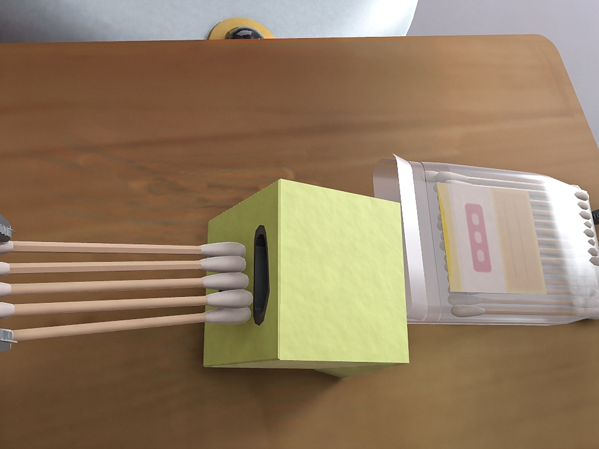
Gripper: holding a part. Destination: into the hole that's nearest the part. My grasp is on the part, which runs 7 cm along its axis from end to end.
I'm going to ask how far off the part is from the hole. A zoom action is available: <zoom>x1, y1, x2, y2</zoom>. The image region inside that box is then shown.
<zoom>0, 70, 350, 420</zoom>
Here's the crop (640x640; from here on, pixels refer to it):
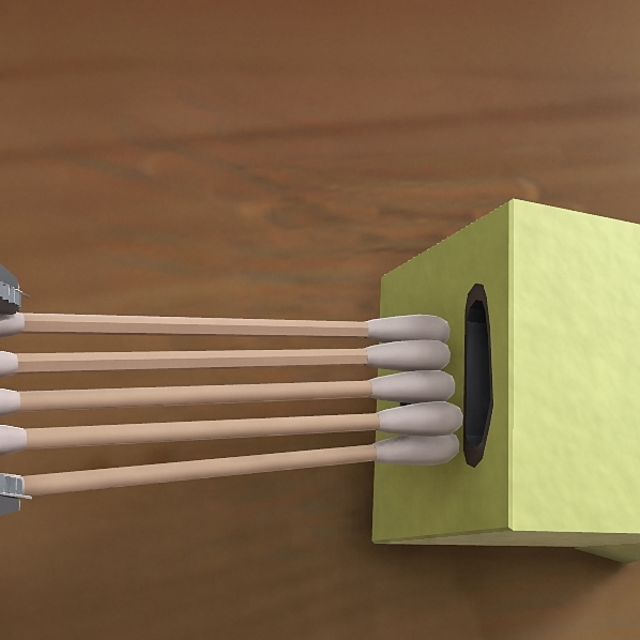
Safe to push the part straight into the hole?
Not yet. Tilt the part's back end 6° toward the top of the picture and 11° to the far side, pivoting on its leading end. Shift the part 2.2 mm toward the top of the picture and 0.8 mm to the near side. Then slide it straight in.
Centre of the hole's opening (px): x=478, y=372
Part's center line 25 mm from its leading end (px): x=292, y=391
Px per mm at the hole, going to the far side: 3.4
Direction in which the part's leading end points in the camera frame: [0.74, 0.04, 0.67]
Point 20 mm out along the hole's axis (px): x=341, y=357
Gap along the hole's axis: 2.8 mm
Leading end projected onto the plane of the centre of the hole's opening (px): x=474, y=387
